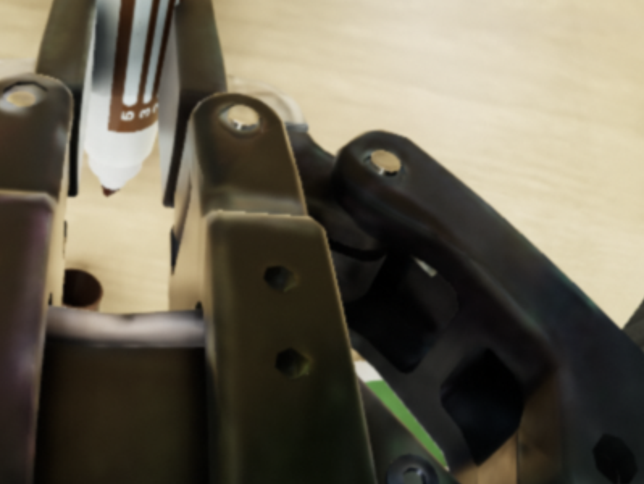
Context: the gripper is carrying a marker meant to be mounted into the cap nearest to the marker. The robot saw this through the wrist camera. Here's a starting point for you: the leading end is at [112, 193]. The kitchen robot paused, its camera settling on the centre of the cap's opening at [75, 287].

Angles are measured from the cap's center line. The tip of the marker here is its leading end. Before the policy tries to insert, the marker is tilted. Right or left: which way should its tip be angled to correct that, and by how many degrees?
Left, 5.0 degrees
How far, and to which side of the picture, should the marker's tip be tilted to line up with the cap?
5.0° to the left
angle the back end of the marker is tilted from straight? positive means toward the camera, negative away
+18.4°
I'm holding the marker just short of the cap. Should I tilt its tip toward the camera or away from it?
Toward the camera.
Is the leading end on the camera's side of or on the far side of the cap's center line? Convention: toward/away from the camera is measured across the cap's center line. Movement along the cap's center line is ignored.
far side
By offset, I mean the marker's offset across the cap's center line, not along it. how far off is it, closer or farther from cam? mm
farther, 4.5 mm
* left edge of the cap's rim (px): [50, 281]
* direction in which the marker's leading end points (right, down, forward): [-0.12, 0.53, 0.84]
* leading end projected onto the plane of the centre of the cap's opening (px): [89, 279]
